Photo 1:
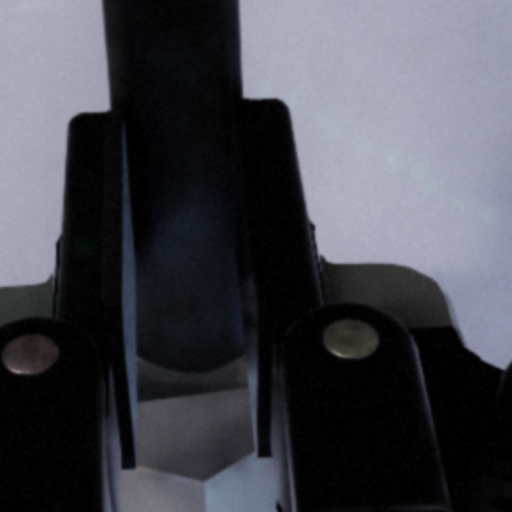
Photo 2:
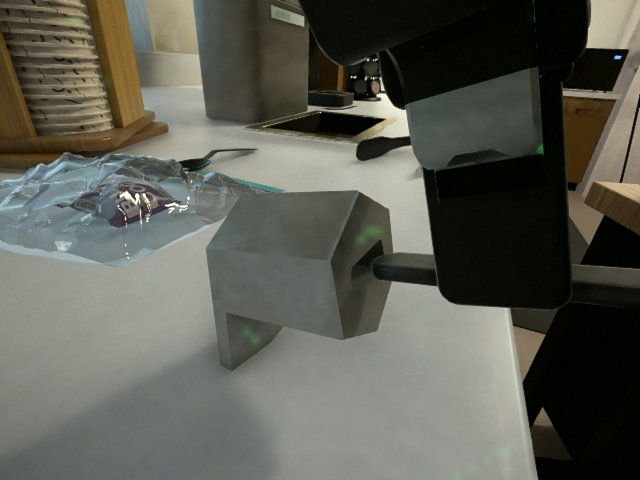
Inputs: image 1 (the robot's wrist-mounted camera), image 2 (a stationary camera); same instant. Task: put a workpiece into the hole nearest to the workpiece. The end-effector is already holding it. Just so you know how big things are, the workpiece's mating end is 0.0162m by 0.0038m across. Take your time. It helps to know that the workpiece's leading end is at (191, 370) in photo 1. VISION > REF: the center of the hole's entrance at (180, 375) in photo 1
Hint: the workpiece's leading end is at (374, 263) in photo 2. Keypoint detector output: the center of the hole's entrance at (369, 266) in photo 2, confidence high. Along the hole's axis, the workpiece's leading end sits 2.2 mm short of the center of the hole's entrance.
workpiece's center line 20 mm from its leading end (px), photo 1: (185, 247)
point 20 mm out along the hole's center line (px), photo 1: (172, 254)
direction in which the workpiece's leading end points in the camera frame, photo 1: [0.02, 0.78, 0.63]
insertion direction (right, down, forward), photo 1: [0.03, 0.78, 0.63]
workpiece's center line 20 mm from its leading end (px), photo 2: (454, 271)
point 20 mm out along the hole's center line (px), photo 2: (446, 274)
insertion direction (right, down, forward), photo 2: [-0.84, -0.05, 0.54]
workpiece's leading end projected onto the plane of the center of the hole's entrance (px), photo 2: (366, 262)
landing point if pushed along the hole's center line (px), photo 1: (192, 382)
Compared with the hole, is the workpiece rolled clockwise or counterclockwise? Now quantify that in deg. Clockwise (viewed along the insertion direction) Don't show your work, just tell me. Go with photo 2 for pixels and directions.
11° clockwise
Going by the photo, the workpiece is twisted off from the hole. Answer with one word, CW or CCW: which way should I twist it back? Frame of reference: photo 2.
CCW
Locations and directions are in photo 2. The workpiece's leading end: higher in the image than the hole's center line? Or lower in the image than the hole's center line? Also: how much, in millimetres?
1.0 mm higher
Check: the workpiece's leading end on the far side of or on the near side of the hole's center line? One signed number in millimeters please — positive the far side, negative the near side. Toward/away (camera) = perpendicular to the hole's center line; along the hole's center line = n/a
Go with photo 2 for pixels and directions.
-2.0
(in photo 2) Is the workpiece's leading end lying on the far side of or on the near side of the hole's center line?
near side
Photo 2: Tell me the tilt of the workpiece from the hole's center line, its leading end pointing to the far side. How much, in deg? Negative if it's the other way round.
0
